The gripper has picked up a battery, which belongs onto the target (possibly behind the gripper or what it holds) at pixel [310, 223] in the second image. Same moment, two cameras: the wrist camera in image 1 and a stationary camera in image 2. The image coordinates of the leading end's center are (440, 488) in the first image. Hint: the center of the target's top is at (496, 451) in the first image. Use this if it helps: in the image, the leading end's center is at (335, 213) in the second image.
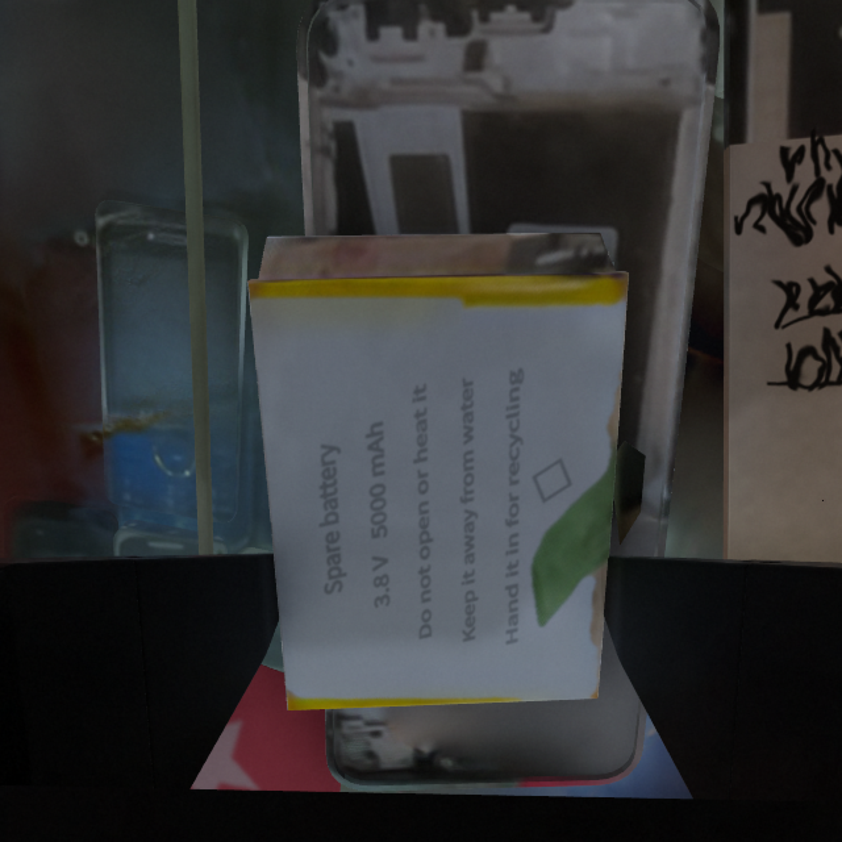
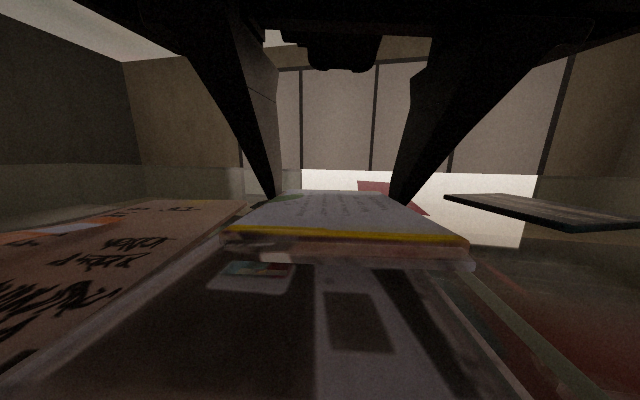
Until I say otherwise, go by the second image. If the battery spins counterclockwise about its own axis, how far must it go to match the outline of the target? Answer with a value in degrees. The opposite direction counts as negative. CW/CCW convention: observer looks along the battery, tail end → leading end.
-1
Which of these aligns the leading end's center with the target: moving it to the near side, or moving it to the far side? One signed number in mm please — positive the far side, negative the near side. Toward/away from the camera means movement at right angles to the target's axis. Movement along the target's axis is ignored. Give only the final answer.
-5.5
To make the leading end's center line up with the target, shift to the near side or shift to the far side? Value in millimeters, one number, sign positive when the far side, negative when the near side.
-5.5
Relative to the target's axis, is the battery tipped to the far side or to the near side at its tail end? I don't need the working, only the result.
far side
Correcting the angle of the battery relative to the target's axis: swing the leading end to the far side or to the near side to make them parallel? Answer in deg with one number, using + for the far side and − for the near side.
2
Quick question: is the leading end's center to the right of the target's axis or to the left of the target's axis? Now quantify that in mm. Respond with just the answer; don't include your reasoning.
right, 10.6 mm
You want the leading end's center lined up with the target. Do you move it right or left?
left
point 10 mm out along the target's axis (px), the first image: (503, 470)
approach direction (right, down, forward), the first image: [-0.02, -0.28, 0.96]
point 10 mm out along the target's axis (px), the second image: (310, 200)
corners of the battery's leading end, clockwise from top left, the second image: (201, 260), (288, 194), (378, 197), (491, 273)
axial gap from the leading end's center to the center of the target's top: 3.2 mm
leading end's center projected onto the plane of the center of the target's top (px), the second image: (334, 219)
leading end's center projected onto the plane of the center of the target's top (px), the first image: (439, 482)
